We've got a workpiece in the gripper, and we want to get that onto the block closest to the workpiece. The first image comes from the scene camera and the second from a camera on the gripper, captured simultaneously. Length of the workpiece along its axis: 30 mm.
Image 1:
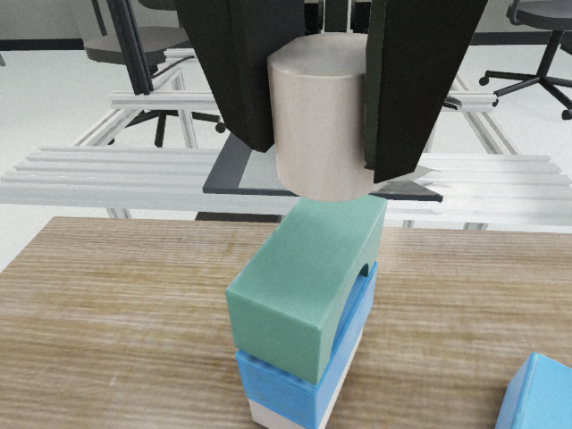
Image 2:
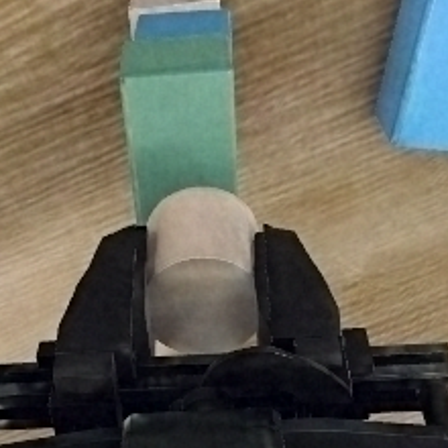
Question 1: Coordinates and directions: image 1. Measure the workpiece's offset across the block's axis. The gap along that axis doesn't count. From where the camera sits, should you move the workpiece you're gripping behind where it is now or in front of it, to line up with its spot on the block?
Behind
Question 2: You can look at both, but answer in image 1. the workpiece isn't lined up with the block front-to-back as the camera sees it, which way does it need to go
back, away from the camera
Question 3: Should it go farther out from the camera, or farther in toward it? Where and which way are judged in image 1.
Farther out from the camera, 3 mm.
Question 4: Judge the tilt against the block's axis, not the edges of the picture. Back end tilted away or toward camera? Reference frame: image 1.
toward
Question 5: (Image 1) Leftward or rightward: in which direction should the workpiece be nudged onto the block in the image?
Leftward
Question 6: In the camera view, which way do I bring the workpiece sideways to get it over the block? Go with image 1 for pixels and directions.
To the left
